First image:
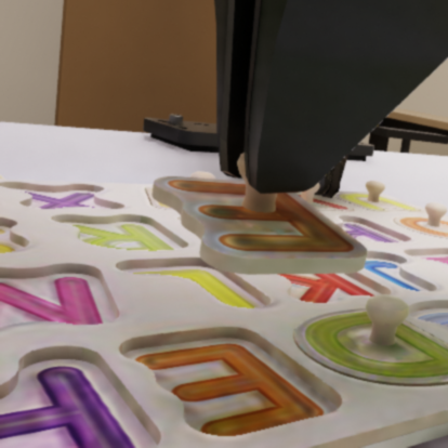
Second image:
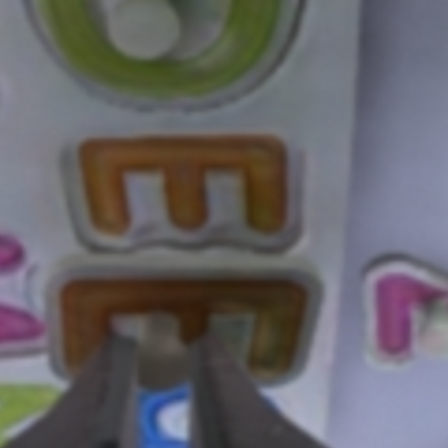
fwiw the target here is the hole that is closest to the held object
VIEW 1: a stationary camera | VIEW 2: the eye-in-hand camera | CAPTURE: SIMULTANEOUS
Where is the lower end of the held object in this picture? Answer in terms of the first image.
(253, 228)

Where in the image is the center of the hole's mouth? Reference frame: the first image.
(228, 371)

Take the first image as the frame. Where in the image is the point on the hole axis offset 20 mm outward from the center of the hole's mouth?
(240, 279)

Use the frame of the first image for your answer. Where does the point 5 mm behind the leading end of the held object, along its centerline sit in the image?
(258, 204)

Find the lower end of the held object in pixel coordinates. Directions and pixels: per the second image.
(181, 319)

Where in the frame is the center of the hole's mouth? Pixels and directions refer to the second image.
(183, 197)

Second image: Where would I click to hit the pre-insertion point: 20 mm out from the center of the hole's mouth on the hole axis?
(175, 272)

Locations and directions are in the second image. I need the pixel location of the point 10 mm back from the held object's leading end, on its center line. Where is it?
(183, 366)

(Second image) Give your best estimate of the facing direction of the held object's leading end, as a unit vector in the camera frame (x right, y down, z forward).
[0.01, -0.73, 0.69]

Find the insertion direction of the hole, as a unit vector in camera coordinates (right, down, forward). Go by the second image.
[0.11, -0.73, 0.68]

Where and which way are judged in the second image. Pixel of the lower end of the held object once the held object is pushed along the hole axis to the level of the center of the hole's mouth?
(193, 196)

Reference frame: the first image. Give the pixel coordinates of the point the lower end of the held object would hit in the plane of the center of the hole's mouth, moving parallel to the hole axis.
(234, 375)

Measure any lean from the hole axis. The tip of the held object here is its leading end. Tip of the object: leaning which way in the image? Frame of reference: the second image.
Left

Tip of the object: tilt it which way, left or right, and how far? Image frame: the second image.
6° to the right

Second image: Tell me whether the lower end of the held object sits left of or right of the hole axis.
Right

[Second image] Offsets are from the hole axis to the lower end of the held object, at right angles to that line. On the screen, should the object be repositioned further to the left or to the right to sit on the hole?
It should be repositioned further to the left.

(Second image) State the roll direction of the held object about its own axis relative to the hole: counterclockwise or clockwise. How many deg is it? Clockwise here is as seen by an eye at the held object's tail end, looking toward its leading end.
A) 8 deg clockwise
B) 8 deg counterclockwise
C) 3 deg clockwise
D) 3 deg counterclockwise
A

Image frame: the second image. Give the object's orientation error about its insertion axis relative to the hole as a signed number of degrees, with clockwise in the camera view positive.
8°

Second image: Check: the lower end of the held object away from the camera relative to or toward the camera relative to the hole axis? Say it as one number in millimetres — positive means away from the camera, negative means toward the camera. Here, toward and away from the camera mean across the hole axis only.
-0.7

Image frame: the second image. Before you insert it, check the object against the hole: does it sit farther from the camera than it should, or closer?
Closer
